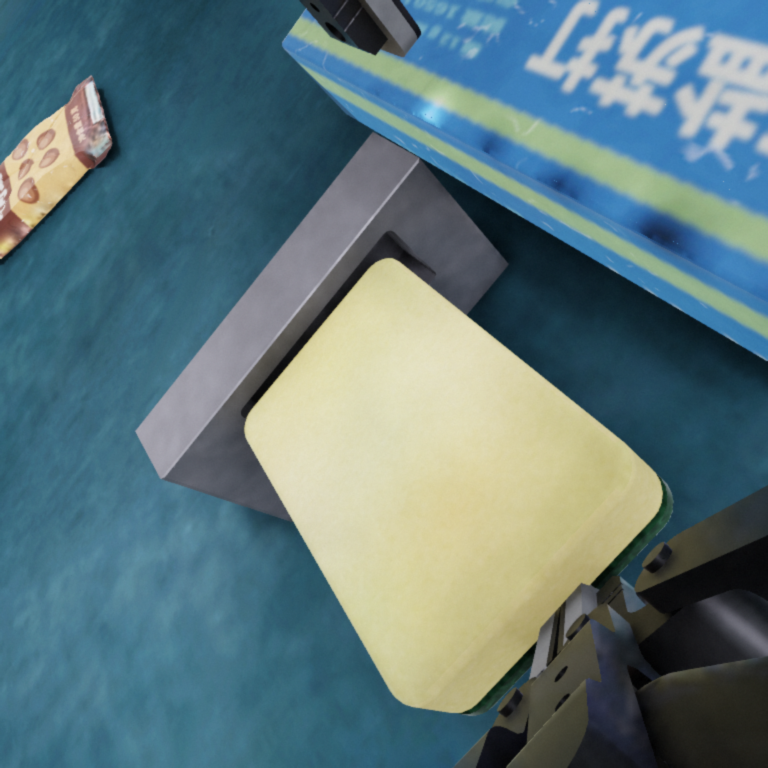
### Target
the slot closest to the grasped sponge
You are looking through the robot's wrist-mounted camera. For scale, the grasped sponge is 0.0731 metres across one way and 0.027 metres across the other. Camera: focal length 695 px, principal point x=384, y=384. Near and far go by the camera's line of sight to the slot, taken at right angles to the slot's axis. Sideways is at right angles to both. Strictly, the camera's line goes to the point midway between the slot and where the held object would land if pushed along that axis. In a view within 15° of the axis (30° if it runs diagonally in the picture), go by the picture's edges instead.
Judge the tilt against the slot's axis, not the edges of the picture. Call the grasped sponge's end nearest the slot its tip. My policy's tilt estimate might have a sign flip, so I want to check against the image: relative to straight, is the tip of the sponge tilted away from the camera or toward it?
The tip is tilted away from the camera.
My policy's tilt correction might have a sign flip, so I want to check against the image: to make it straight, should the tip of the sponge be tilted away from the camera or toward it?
The tip should be tilted toward the camera.
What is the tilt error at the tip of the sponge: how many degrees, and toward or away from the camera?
5° away from the camera
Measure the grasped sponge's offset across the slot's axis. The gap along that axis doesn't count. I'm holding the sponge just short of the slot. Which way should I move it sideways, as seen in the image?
Right.
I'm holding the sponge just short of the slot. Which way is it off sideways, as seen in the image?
Left.
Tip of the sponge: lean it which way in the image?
Left
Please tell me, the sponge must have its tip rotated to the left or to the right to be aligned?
To the left.
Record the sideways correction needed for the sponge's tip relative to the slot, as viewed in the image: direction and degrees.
Left, 2°
